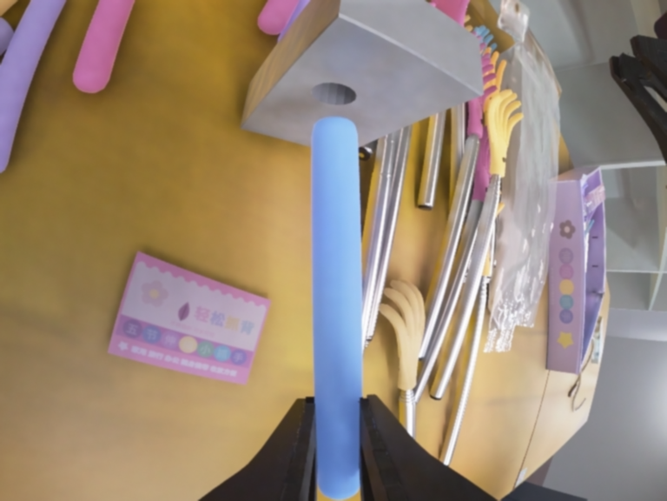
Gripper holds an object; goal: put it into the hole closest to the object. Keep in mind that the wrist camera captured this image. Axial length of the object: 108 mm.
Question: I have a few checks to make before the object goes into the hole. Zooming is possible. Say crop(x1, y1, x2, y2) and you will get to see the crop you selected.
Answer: crop(220, 70, 470, 320)
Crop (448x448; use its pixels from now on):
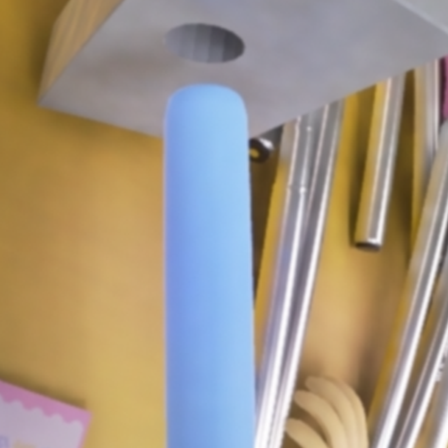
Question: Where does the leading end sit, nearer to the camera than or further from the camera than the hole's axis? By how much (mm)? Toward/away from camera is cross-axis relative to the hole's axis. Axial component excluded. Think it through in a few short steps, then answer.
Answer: Leading end at (205, 98), hole at (204, 44)
Gap along the axis ≈ 11.1 mm
Pushed straight in, it lands at (212, 38)
Its miss has a component of 6.8 px nearer to the camera
Scale that way ≈ 2.95 px/mm
Offset = 6.8 / 2.95 = 2.3 mm
Answer: Nearer, 2.3 mm
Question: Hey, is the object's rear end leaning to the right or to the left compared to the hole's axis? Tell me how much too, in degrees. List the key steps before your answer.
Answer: Leading end at (205, 98)
30 mm back along its center line: (208, 287)
If it were straight, that would be at (183, 285)
The difference has a component of 25.0 px to the right
At about 6.83 px/mm, that's 25.0 / 6.83 = 3.7 mm
Its rear end leans asin(3.7 / 30) = 7° that way, so its leading end points to the left
Answer: Right, 7°
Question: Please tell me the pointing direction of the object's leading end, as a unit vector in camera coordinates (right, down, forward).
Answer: [-0.01, -1.00, 0.07]
